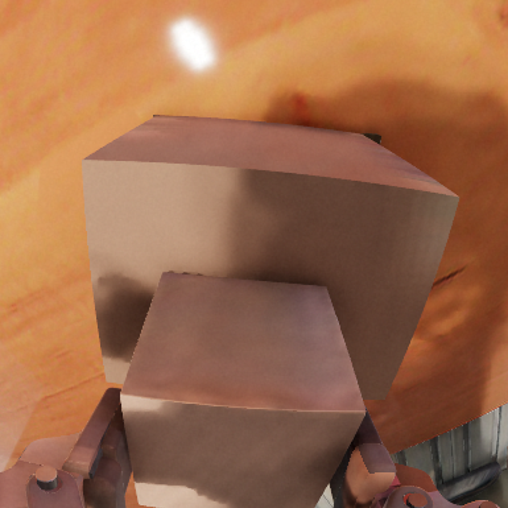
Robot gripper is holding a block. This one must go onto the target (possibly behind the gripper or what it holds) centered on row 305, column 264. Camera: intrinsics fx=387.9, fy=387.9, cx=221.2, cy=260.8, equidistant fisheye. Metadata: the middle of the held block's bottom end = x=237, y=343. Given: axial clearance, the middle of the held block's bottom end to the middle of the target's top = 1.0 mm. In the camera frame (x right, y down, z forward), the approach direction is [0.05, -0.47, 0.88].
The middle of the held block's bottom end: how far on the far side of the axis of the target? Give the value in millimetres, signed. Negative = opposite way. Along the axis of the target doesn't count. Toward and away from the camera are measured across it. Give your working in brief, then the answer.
Leading end at x=237, y=343, target at x=264, y=305
Gap along the axis ≈ 1.0 mm
Pushed straight on, it lands at x=237, y=341
Its miss has a component of 35.6 px farther from the camera
Scale that way ≈ 2.09 px/mm
Offset = 35.6 / 2.09 = 17.0 mm
=> 17.0
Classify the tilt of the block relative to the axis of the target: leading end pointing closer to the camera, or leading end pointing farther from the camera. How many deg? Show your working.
Leading end at x=237, y=343
50 mm back along its center line: x=234, y=449
If it were straight, that would be at x=234, y=449
The difference has a component of 0.2 px closer to the camera
At about 1.85 px/mm, that's 0.2 / 1.85 = 0.1 mm
Its rear end leans asin(0.1 / 50) = 0° that way
=> 0 degrees
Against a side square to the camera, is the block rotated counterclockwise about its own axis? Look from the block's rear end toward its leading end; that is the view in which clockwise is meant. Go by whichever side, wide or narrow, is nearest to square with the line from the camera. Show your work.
Across its leading end, its midline runs from x=162, y=335 to x=310, y=348
Square to the camera, that would run from x=163, y=340 to x=311, y=343
So it's rolled about 5° clockwise
=> no
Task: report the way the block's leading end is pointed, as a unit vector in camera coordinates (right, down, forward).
[0.05, -0.47, 0.88]
